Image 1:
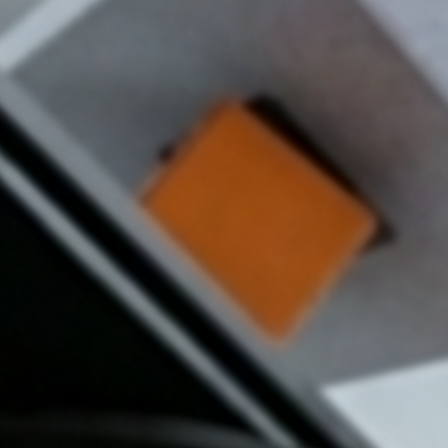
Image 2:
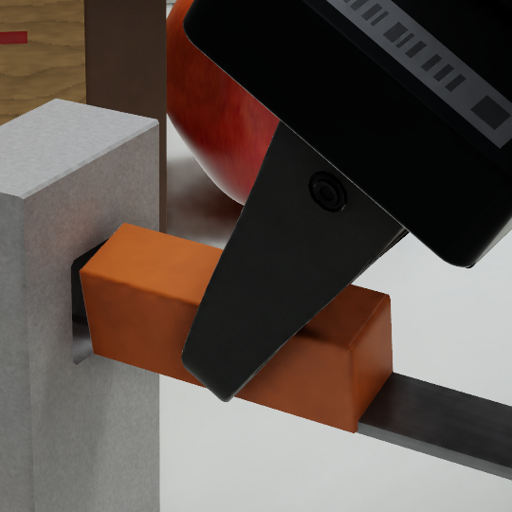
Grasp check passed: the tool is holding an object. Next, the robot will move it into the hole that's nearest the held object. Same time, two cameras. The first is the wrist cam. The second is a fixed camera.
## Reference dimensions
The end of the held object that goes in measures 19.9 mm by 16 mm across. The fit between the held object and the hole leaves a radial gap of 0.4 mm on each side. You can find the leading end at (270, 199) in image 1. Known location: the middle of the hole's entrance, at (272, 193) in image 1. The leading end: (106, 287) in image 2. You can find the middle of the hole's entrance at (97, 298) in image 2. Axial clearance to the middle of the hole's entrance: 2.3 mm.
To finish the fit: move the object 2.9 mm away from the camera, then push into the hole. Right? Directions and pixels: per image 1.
No. Twist the object 15° clockwise, as seen from its back end. Then make that move, and push it straight in.
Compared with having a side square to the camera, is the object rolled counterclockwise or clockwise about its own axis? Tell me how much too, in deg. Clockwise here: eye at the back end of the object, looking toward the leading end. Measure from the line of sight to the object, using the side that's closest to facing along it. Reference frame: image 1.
Counterclockwise, 1°
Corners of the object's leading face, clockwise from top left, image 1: (229, 87), (385, 216), (305, 297), (168, 185)
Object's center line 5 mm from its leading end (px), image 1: (236, 241)
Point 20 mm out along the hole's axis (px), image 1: (138, 358)
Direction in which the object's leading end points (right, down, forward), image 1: [0.60, -0.75, 0.28]
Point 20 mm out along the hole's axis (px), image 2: (193, 323)
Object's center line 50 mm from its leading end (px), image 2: (358, 360)
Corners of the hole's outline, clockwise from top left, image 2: (70, 262), (122, 230), (123, 332), (73, 367)
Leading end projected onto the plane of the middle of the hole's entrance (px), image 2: (95, 284)
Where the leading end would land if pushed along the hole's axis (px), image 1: (285, 181)
